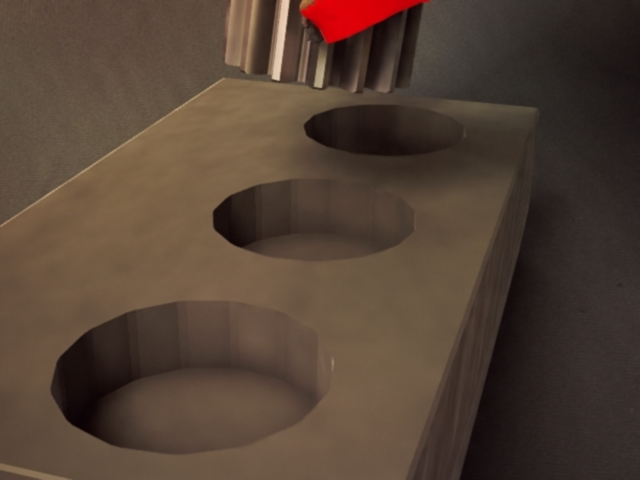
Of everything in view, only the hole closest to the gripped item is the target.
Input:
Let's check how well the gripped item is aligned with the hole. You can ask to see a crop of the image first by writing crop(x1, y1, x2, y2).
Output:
crop(130, 10, 500, 380)
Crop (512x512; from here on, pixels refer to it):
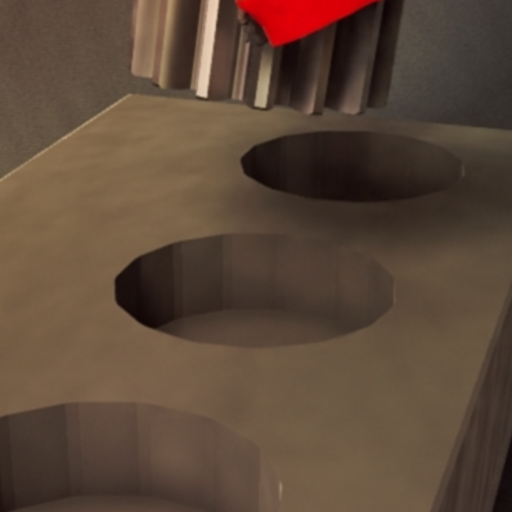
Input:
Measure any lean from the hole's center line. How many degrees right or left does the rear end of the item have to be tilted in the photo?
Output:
8° left.
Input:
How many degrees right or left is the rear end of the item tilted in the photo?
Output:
8° right.
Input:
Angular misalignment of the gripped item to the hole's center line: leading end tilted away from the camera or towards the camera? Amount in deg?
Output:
5° towards
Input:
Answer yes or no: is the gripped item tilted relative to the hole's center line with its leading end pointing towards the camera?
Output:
Yes
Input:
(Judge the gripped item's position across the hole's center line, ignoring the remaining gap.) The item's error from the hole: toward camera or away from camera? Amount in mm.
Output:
Away from camera, 7.3 mm.
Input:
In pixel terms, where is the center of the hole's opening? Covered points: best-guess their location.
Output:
(255, 284)
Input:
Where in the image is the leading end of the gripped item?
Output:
(257, 83)
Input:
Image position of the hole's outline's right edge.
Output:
(397, 285)
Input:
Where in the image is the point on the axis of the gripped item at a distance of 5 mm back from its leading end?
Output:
(261, 52)
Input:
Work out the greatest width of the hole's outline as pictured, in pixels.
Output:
282
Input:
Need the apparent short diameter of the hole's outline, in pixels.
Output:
114
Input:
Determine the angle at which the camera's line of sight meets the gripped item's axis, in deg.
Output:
80
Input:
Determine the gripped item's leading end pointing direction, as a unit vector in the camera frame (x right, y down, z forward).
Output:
[-0.14, 0.93, 0.35]
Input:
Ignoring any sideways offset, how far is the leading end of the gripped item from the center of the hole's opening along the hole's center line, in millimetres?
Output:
32.0 mm
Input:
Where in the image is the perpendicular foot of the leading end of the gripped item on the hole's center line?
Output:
(257, 95)
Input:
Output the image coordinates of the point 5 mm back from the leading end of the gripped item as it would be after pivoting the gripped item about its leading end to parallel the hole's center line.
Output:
(257, 52)
